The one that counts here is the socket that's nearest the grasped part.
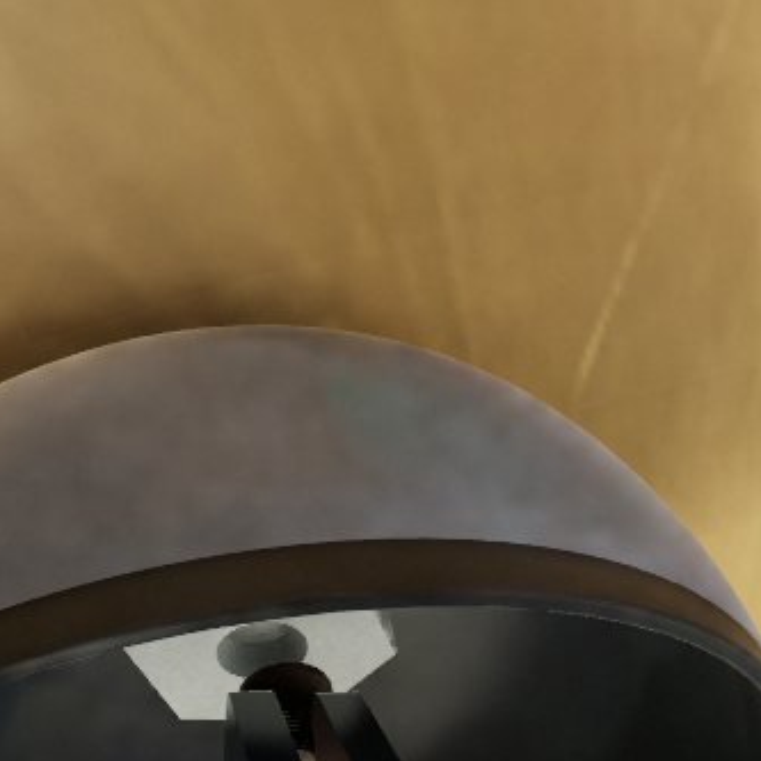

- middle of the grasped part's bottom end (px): (284, 692)

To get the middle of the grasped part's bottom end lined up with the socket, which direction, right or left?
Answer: left

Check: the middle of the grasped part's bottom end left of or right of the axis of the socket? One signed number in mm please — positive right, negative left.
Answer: 2.9

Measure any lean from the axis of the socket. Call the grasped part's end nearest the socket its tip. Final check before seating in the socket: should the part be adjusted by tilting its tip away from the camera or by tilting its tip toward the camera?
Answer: It should be adjusted by tilting its tip 4° toward the camera.

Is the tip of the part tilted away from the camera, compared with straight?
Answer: Yes
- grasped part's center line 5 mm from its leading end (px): (287, 716)
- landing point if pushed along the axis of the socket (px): (275, 618)
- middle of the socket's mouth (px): (262, 651)
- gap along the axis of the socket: 15.4 mm
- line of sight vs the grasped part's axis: 50 degrees

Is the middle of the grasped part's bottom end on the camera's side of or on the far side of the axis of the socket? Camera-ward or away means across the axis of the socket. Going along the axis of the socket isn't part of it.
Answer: camera's side

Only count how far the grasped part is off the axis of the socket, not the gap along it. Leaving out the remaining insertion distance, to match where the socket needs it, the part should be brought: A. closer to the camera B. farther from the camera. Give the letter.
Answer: B
